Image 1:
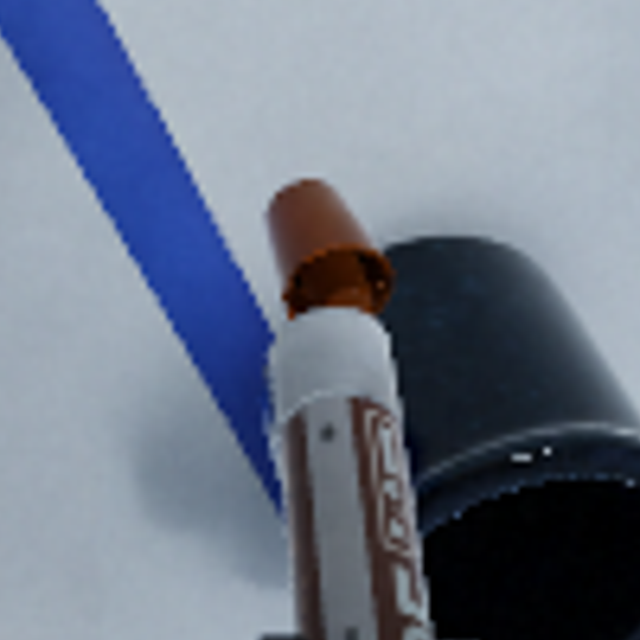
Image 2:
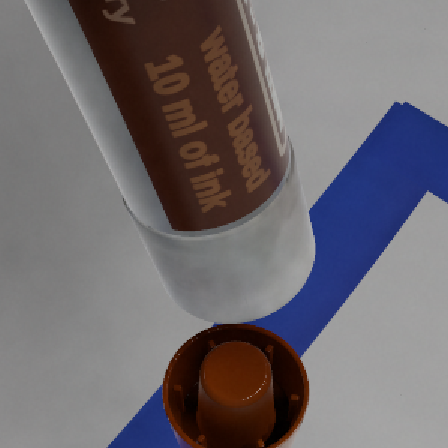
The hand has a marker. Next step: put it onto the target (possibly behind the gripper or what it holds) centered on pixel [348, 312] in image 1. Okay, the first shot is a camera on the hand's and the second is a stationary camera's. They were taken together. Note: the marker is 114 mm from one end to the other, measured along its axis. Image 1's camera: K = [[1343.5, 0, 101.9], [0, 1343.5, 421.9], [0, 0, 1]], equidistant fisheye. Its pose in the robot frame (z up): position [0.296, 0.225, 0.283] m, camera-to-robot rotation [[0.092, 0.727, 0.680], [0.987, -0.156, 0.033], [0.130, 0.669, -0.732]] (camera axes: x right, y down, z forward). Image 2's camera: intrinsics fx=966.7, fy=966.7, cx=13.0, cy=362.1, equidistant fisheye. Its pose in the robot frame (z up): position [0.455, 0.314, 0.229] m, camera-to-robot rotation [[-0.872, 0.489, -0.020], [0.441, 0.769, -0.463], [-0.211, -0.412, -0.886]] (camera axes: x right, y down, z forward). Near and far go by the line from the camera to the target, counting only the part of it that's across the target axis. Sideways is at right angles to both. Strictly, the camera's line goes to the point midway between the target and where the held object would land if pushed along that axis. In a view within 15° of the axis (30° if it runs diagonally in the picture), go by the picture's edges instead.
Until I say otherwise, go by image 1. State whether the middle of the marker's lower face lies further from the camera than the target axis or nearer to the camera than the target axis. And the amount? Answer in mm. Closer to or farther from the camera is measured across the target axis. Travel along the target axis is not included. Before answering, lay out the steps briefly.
Image 1: leading end at [329, 348], target at [348, 312]
Image 2: leading end at [237, 256], target at [235, 371]
Let g be the gap along the axis, d the offset away from image 1's camera, and s the offset to the right in image 1
s ≈ -4.9 mm
In image 1 it looks 3.8 mm out along the axis: 0.66 g + 0.75 d + 0.01 s = 3.8
In image 2 it looks 12.8 mm out along the axis: 0.4 g - 0.71 d - 0.58 s = 12.8
Solving: g = 13.3 mm, d = -6.5 mm
Answer: Nearer, 6.5 mm
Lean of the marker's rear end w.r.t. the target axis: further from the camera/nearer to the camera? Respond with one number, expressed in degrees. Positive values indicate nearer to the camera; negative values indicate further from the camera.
-4
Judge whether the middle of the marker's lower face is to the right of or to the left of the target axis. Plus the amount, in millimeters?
Left, 4.9 mm
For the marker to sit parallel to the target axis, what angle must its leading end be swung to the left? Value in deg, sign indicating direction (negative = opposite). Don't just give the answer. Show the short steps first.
Leading end at [329, 348]
30 mm back along its center line: [349, 510]
If it were straight, that would be at [385, 490]
The difference has a component of 41.8 px to the left
At about 7.43 px/mm, that's 41.8 / 7.43 = 5.6 mm
Its rear end leans asin(5.6 / 30) = 11° that way, so its leading end points to the right
Answer: +11
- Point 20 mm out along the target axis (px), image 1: [383, 394]
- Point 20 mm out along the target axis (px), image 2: [234, 291]
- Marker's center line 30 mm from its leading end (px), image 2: [168, 68]
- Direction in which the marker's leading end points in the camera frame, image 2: [0.38, 0.47, 0.80]
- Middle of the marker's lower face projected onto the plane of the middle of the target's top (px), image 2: [237, 310]
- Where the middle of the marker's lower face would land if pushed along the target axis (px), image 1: [307, 295]
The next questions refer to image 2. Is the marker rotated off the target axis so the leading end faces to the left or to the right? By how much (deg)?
Right, 11°
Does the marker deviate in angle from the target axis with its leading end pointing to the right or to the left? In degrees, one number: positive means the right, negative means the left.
+11
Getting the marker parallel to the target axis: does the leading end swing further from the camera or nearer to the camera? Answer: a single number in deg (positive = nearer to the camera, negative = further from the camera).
-4
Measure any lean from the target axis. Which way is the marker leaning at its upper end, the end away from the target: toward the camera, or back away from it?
Back away from it
